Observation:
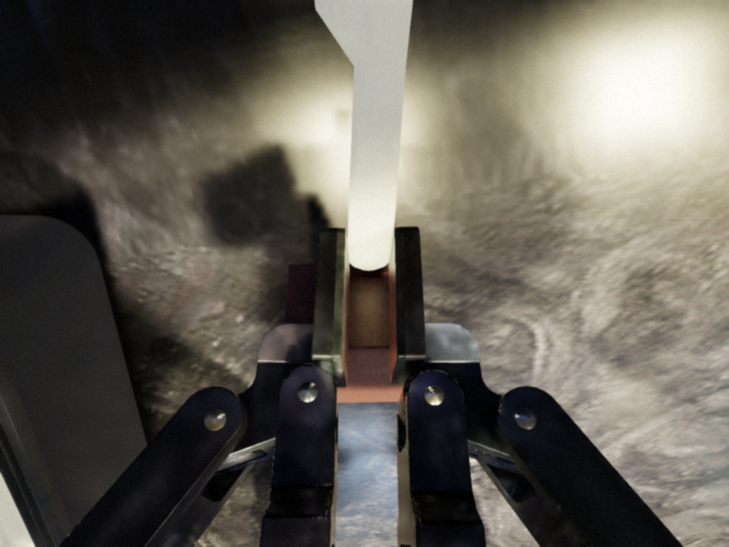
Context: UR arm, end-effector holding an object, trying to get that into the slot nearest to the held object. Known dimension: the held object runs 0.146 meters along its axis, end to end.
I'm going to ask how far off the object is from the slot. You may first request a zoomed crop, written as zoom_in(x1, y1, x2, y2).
zoom_in(300, 140, 470, 310)
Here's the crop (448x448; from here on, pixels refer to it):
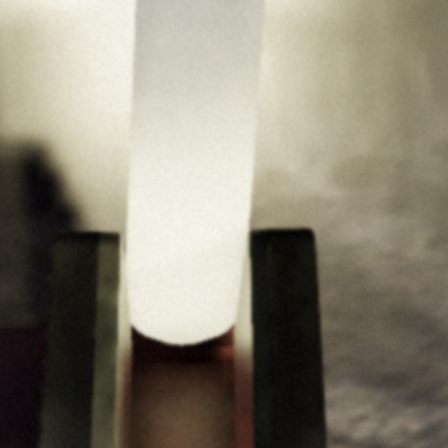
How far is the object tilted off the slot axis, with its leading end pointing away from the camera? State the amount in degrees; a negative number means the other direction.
1
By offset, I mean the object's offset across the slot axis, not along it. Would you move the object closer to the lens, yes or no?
No
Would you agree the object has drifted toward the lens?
Yes
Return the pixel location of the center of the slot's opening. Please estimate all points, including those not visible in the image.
(201, 356)
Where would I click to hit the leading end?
(184, 339)
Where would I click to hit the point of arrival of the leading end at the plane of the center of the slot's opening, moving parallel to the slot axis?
(183, 361)
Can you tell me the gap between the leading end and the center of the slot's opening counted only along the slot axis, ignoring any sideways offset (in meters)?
0.005 m
